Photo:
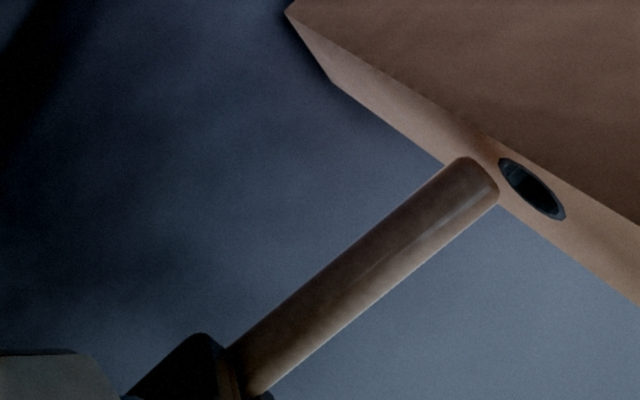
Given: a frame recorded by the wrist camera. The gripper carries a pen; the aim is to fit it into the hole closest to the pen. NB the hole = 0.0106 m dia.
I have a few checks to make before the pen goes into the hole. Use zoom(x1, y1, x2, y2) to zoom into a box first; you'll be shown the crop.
zoom(280, 30, 580, 330)
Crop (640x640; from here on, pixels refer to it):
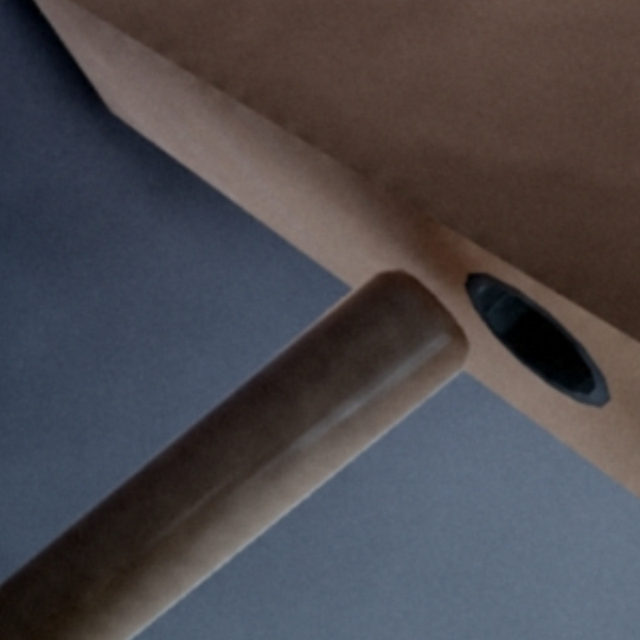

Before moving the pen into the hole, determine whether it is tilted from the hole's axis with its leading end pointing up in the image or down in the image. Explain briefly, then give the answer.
Leading end at x=431, y=309
30 mm back along its center line: x=119, y=564
If it were straight, that would be at x=129, y=581
The difference has a component of 20.0 px up in the image
At about 13.51 px/mm, that's 20.0 / 13.51 = 1.5 mm
Its back end leans asin(1.5 / 30) = 3° that way, so its leading end points down in the image
So: down

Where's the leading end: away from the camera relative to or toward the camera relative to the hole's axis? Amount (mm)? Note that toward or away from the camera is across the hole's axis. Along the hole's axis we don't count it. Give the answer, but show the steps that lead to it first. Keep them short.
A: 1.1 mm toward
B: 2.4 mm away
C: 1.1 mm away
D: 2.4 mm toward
Leading end at x=431, y=309, hole at x=534, y=339
Gap along the axis ≈ 3.2 mm
Pushed straight in, it lands at x=464, y=280
Its miss has a component of 4.8 px away from the camera
Scale that way ≈ 4.23 px/mm
Offset = 4.8 / 4.23 = 1.1 mm
So: C

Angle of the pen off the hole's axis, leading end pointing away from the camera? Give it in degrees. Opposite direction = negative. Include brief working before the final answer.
Leading end at x=431, y=309
30 mm back along its center line: x=119, y=564
If it were straight, that would be at x=129, y=581
The difference has a component of 2.3 px away from the camera
At about 1.9 px/mm, that's 2.3 / 1.9 = 1.2 mm
Its back end leans asin(1.2 / 30) = 2° that way, so its leading end points toward the camera
So: -2
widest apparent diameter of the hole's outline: 153 px
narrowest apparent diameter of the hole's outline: 45 px
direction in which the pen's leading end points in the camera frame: [0.76, -0.64, -0.07]
